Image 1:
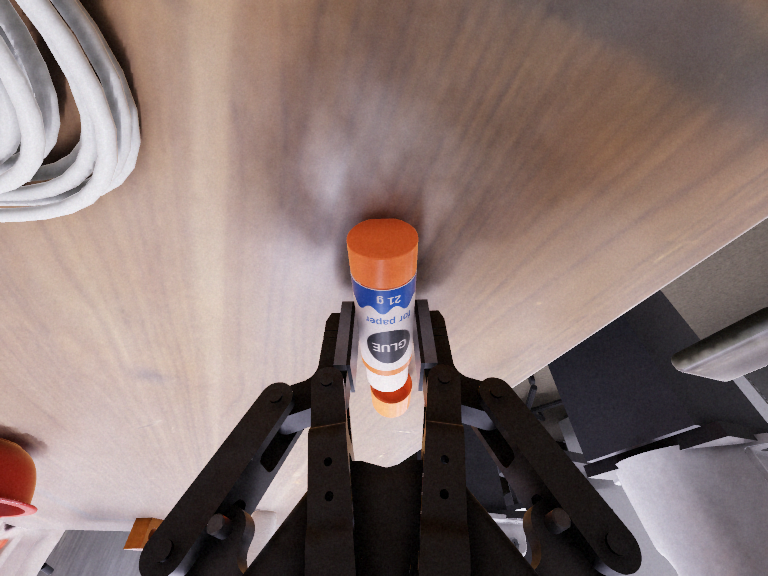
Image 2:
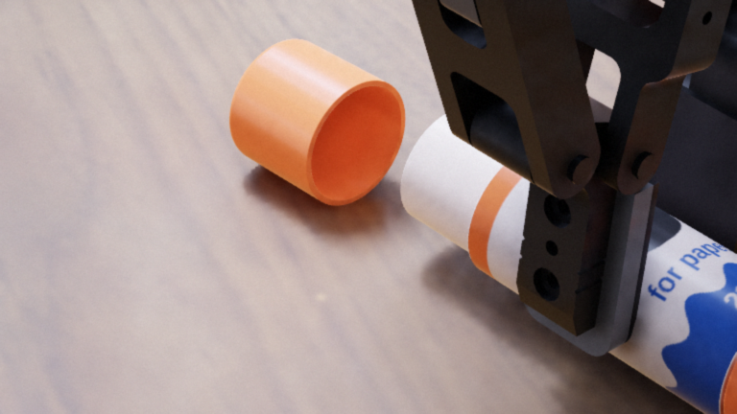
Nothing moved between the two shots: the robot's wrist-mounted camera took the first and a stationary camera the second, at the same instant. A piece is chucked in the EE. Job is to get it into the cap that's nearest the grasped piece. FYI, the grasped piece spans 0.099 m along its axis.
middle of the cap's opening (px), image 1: (391, 383)
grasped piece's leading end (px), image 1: (387, 373)
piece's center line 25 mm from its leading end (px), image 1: (386, 348)
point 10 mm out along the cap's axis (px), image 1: (391, 375)
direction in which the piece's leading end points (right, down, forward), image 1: [0.03, 0.72, 0.69]
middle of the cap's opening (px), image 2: (357, 143)
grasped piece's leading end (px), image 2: (444, 163)
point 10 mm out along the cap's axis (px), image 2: (390, 162)
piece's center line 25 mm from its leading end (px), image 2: (535, 219)
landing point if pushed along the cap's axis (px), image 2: (366, 120)
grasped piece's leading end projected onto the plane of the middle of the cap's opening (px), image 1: (387, 389)
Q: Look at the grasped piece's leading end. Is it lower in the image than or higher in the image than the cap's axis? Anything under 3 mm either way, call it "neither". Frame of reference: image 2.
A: higher
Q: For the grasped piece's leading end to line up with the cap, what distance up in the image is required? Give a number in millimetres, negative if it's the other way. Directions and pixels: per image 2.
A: -5
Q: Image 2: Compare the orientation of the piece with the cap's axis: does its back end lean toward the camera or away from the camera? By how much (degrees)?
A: 3 degrees away
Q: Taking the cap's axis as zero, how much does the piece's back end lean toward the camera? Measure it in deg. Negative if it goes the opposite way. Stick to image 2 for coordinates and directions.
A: -3
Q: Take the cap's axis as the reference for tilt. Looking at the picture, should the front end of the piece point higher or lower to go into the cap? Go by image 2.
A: lower
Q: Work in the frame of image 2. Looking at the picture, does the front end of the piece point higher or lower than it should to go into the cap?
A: higher
